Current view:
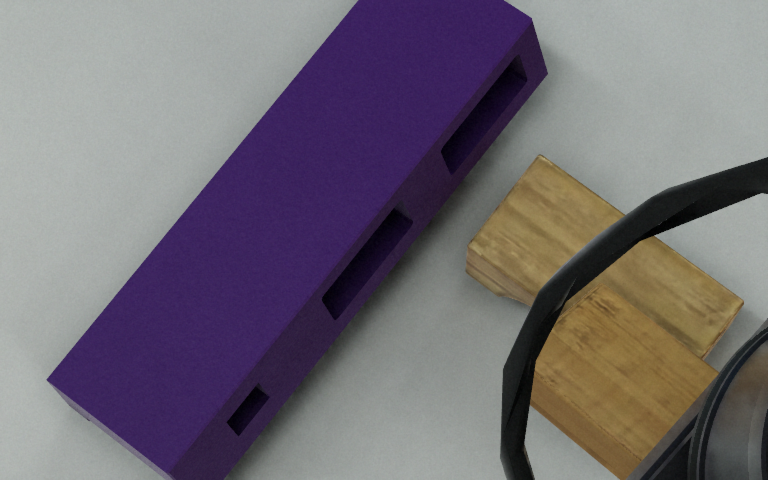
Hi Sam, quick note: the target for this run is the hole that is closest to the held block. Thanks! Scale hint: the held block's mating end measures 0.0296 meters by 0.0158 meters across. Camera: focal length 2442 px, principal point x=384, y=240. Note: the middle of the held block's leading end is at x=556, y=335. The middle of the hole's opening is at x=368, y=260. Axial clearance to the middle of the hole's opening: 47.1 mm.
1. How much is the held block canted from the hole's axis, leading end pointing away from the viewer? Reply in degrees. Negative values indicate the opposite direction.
7

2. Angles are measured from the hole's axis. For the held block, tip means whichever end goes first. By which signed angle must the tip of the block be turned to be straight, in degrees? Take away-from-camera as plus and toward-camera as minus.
-7°

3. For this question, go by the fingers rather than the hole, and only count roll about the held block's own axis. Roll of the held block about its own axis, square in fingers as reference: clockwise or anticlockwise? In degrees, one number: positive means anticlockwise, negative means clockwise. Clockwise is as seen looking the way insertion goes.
-16

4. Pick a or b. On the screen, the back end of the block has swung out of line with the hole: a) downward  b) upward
a

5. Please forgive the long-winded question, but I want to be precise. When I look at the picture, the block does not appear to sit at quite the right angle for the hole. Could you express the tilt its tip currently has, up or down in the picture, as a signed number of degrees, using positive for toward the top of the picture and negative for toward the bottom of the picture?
+4°

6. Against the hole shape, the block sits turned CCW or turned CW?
CW

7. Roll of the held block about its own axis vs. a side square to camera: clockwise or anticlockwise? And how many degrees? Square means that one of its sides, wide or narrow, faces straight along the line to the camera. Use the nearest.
26° clockwise

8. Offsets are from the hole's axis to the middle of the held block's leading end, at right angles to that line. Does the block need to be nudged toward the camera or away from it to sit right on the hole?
Toward it
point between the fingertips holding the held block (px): x=721, y=462
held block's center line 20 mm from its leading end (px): x=620, y=387
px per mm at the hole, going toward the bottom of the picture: 4.3
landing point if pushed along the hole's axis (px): x=399, y=226
